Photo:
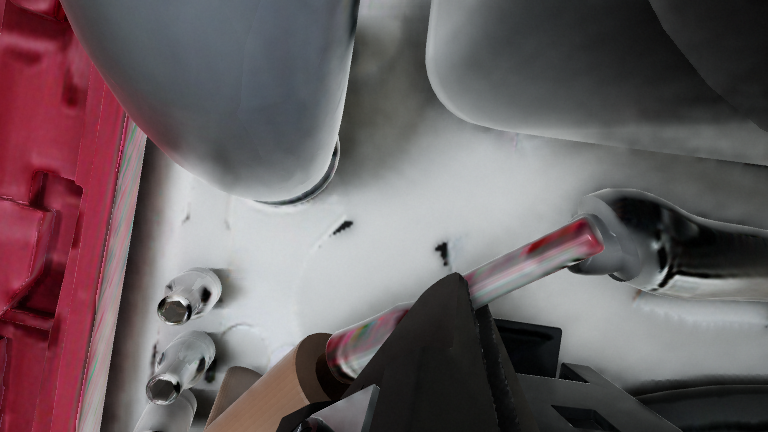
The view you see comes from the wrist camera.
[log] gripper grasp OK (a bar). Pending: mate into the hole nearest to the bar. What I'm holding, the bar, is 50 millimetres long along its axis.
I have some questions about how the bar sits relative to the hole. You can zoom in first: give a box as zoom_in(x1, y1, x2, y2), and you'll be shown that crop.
zoom_in(210, 142, 500, 432)
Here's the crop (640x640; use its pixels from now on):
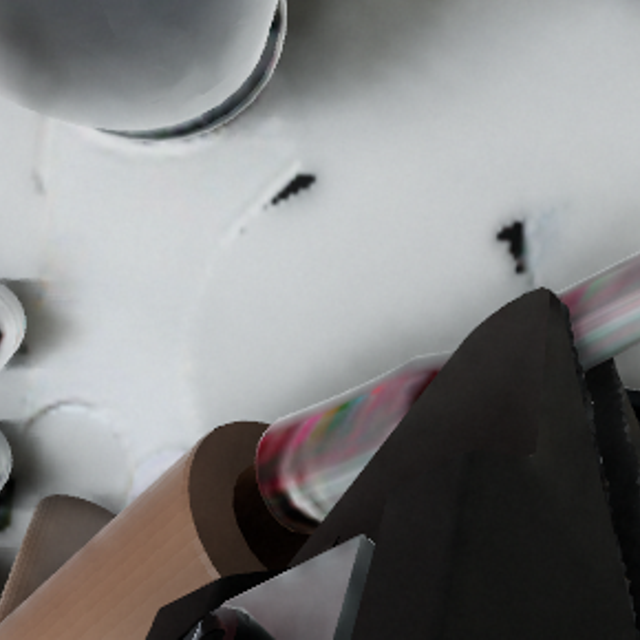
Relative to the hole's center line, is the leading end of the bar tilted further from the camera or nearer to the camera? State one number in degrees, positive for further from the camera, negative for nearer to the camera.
0
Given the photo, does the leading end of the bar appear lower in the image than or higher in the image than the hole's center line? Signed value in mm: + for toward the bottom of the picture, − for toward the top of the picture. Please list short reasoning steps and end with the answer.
Leading end at (288, 481), hole at (286, 522)
Gap along the axis ≈ 2.3 mm
Pushed straight in, it lands at (271, 495)
Its miss has a component of 30.0 px toward the top of the picture
Scale that way ≈ 12.22 px/mm
Offset = 30.0 / 12.22 = 2.5 mm
So: -2.5
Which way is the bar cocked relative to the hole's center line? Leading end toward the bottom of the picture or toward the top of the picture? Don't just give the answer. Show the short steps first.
Leading end at (288, 481)
30 mm back along its center line: (594, 336)
If it were straight, that would be at (543, 263)
The difference has a component of 89.0 px toward the bottom of the picture
At about 14.25 px/mm, that's 89.0 / 14.25 = 6.2 mm
Its back end leans asin(6.2 / 30) = 12° that way, so its leading end points toward the top of the picture
So: up
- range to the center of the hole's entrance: 10.2 cm
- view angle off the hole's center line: 50°
